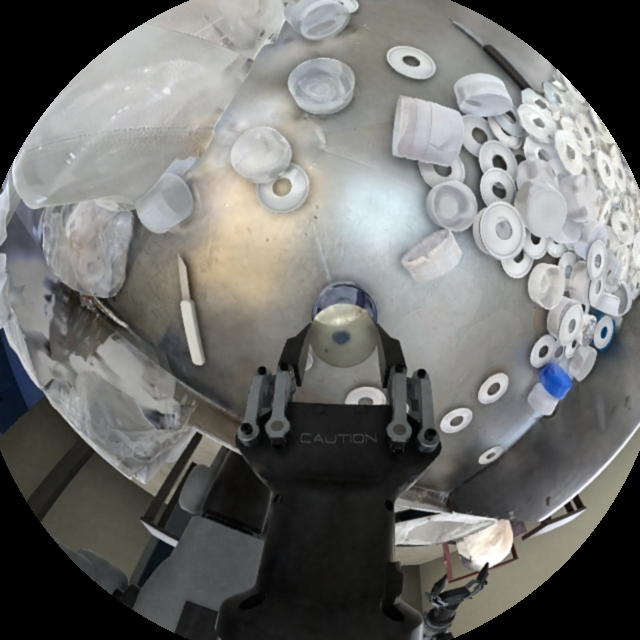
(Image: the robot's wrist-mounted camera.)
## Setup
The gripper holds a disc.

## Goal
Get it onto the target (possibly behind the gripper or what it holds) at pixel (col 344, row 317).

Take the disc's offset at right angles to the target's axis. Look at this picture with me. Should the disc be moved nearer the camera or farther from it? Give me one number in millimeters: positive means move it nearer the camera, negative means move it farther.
+6.0 mm
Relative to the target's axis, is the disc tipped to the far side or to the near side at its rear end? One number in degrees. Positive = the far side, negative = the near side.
-4
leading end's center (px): [343, 336]
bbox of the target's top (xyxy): [311, 285, 377, 346]
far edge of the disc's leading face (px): [342, 366]
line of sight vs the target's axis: 21 degrees
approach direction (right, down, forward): [0.10, -0.36, 0.93]
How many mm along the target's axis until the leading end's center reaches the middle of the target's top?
Can't tell exactly from this far: about 19 to 43 mm. A closer look would settle it.
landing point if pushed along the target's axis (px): [343, 323]
